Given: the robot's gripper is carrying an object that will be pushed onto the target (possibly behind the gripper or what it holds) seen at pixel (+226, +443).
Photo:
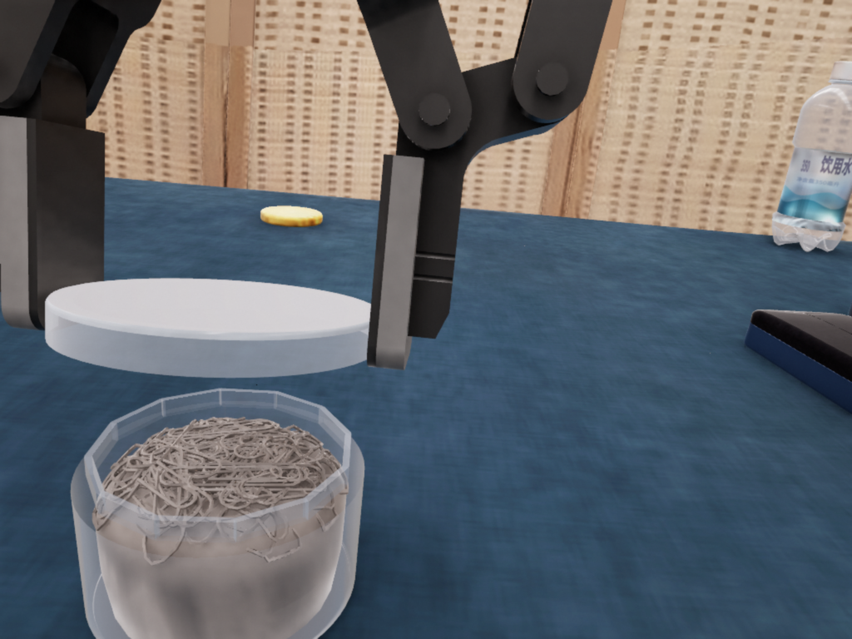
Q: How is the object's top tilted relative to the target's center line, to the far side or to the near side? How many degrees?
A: Far side, 9.3°
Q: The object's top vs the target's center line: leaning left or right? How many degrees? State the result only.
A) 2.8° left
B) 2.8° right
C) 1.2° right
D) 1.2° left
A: B
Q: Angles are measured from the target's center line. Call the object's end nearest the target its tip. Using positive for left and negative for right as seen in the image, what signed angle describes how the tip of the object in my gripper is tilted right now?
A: 2.8°
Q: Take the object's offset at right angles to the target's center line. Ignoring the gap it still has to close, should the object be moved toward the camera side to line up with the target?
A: No
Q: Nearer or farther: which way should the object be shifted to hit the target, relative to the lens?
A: Farther
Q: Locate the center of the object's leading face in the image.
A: (223, 335)
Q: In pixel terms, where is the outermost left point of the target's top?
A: (85, 452)
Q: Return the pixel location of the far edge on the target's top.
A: (225, 388)
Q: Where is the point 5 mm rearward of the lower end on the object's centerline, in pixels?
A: (225, 310)
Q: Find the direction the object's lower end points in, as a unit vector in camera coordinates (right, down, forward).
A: [-0.09, 0.98, 0.17]
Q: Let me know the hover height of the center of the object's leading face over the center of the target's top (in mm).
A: 25.6 mm
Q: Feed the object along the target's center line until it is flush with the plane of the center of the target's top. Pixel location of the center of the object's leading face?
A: (225, 450)
